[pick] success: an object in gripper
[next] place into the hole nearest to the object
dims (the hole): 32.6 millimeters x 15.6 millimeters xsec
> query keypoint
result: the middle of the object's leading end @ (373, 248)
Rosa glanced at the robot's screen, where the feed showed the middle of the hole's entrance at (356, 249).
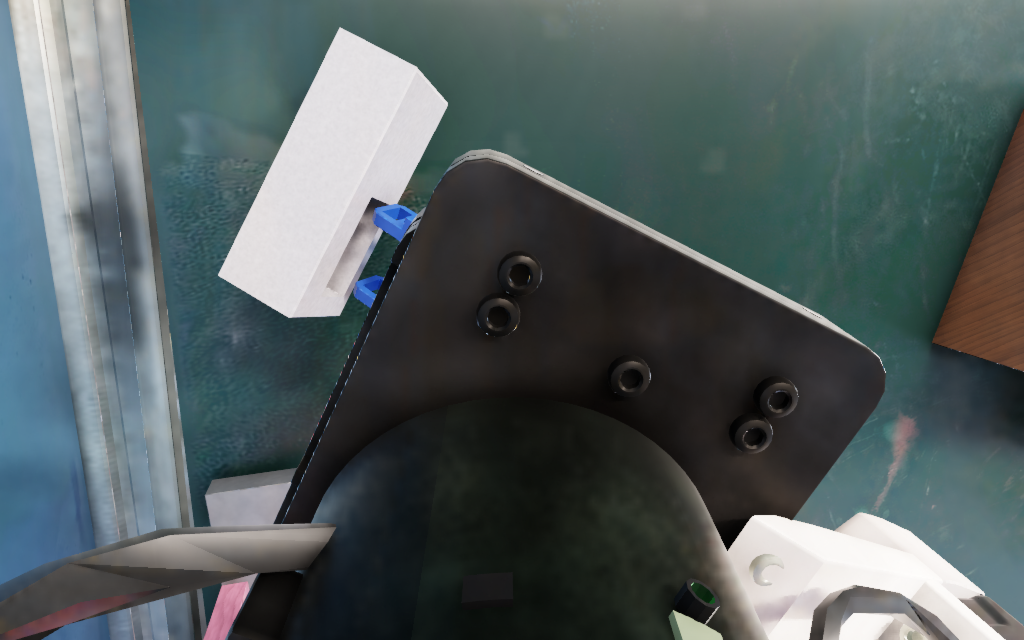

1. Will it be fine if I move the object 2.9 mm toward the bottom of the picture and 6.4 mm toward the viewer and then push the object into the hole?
Not yet. Swing the object's tail end 4° toward the top of the picture and 11° away from the viewer, pivoting on its leading end. Turn it 24° clockwise, as seen from its tail end. Then make that move, and guide it straight in.

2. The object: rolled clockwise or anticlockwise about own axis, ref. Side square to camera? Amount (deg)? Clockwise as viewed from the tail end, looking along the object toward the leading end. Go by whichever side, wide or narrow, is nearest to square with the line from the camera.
33° anticlockwise
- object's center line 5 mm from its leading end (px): (385, 256)
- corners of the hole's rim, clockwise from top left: (371, 197), (390, 205), (343, 297), (320, 296)
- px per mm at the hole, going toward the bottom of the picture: 3.3
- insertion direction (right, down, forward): [-0.86, -0.49, 0.14]
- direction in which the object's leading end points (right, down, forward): [-0.79, -0.52, 0.32]
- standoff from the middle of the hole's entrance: 1.9 mm
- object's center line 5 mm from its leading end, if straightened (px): (387, 256)
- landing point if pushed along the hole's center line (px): (368, 245)
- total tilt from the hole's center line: 11°
